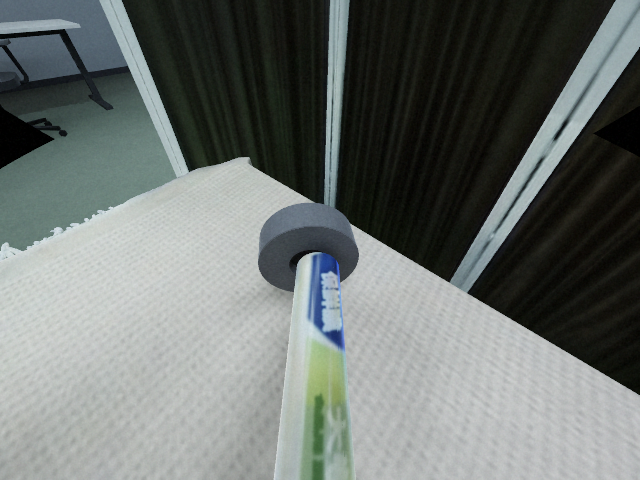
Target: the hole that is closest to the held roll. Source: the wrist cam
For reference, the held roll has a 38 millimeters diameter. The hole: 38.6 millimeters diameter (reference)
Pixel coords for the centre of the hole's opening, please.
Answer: (309, 264)

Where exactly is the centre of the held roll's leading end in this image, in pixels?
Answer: (317, 267)

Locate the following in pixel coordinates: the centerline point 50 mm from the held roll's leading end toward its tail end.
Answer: (317, 312)

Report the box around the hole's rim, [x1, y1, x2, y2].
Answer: [289, 249, 329, 276]

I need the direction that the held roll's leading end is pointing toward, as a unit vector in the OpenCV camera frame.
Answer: [0.00, -0.60, 0.80]

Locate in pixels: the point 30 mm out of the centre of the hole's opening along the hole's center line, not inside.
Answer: (312, 290)

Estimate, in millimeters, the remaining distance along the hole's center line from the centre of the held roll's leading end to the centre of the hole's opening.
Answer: 9.1 mm

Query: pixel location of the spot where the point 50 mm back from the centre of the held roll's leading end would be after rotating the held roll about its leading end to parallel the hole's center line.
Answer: (325, 316)

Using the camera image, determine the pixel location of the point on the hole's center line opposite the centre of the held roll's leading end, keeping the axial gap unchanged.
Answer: (310, 271)

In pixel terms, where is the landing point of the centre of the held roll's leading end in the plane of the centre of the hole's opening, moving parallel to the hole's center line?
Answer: (316, 259)

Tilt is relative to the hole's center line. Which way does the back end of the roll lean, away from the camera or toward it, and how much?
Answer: Toward the camera, 8 degrees.

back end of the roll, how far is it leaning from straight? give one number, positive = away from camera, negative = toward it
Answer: -8°

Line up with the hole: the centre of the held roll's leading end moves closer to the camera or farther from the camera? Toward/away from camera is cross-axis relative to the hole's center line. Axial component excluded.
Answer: Farther

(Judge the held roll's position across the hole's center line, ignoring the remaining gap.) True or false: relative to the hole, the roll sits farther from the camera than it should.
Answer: False

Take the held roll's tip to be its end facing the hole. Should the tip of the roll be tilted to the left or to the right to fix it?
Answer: The tip should be tilted to the left.

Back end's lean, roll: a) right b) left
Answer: b

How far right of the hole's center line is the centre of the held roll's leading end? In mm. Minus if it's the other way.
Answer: 7.2

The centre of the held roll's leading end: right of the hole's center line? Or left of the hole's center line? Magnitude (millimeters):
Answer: Right, 7.2 mm

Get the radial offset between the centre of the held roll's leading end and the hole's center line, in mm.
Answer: 8.5 mm
